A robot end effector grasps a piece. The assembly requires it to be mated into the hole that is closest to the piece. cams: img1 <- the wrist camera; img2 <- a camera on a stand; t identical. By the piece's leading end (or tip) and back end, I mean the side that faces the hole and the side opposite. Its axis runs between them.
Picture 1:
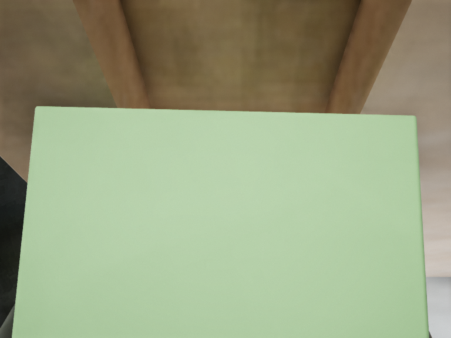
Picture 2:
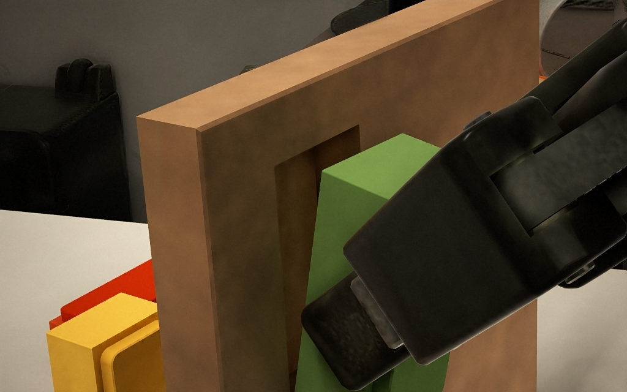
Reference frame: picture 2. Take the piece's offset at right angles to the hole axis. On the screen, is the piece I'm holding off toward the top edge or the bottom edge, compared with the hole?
top
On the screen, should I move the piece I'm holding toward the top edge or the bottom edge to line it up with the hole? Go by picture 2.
bottom
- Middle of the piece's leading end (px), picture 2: [347, 273]
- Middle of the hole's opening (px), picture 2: [325, 271]
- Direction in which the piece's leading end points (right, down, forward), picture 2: [-0.79, -0.35, 0.51]
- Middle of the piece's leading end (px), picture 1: [222, 182]
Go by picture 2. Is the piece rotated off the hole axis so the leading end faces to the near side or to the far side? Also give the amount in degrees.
5 degrees to the near side
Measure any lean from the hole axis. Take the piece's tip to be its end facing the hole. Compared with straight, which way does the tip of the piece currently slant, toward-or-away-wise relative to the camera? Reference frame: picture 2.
Toward the camera
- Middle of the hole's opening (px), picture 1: [238, 138]
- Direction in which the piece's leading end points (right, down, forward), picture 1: [0.02, -0.98, 0.21]
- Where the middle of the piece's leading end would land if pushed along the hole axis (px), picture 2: [319, 266]
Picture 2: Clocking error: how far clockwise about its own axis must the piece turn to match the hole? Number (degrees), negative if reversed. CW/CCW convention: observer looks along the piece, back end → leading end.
-2
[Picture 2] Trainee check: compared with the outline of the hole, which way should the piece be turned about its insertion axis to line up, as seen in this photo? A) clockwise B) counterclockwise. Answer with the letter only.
B
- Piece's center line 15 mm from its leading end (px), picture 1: [220, 290]
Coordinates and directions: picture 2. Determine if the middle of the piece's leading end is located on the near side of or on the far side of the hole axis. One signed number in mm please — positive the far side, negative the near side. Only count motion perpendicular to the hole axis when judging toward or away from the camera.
-3.1
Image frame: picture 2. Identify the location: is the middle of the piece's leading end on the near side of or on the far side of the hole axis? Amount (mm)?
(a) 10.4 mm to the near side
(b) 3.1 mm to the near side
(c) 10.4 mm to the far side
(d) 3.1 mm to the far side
b
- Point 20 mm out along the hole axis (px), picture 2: [395, 289]
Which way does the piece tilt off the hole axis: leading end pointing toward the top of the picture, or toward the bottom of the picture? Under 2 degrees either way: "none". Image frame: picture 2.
Up
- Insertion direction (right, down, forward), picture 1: [0.01, -0.92, 0.38]
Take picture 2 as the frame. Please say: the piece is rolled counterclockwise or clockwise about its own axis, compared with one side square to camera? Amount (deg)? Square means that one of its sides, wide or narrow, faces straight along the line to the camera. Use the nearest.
33 degrees counterclockwise
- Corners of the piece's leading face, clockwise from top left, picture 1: [33, 105], [418, 114], [300, 213], [141, 209]
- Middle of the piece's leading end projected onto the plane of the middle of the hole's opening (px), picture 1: [223, 131]
